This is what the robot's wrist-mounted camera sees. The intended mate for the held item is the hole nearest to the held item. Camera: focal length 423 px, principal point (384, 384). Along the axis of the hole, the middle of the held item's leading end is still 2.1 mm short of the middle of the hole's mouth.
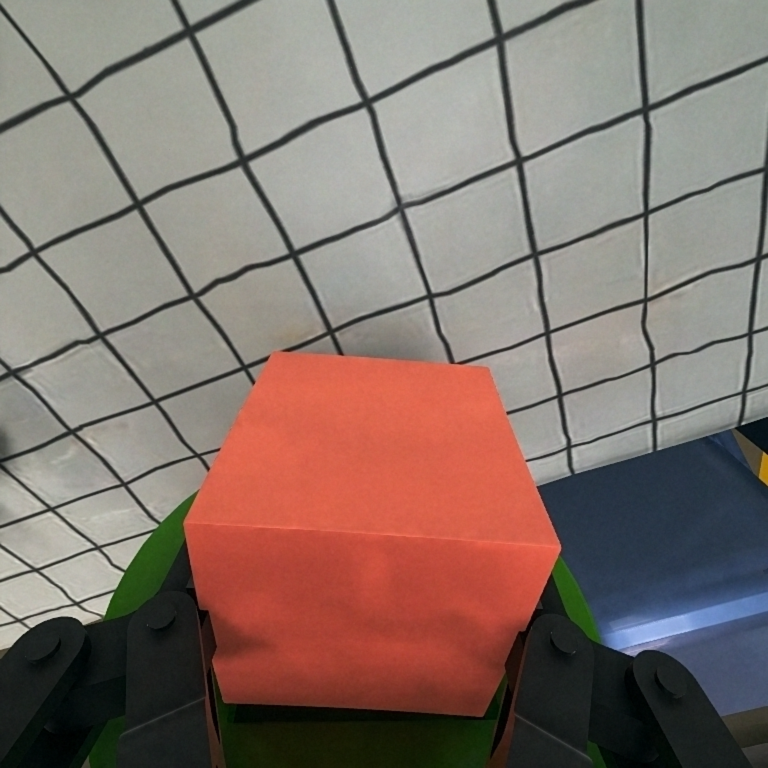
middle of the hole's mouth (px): (366, 589)
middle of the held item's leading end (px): (362, 587)
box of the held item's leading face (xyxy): [222, 502, 484, 718]
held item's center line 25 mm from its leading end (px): (366, 537)
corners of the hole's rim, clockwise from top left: (273, 500), (450, 509), (501, 719), (226, 723)
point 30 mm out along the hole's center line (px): (377, 530)
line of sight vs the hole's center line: 33.1 degrees
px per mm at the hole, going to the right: 3.0
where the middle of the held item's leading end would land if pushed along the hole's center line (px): (362, 591)
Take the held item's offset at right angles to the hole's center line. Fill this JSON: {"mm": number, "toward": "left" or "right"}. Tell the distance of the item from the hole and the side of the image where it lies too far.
{"mm": 1.2, "toward": "left"}
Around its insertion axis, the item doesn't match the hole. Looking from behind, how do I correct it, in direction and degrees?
Counter-clockwise by 4.4°
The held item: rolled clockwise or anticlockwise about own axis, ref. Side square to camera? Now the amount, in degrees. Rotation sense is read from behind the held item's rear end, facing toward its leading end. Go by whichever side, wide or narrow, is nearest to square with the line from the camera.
0.8 degrees anticlockwise
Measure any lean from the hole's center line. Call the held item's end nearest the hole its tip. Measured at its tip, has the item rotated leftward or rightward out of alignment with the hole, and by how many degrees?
Rightward, 3.3°
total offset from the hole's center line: 1.6 mm
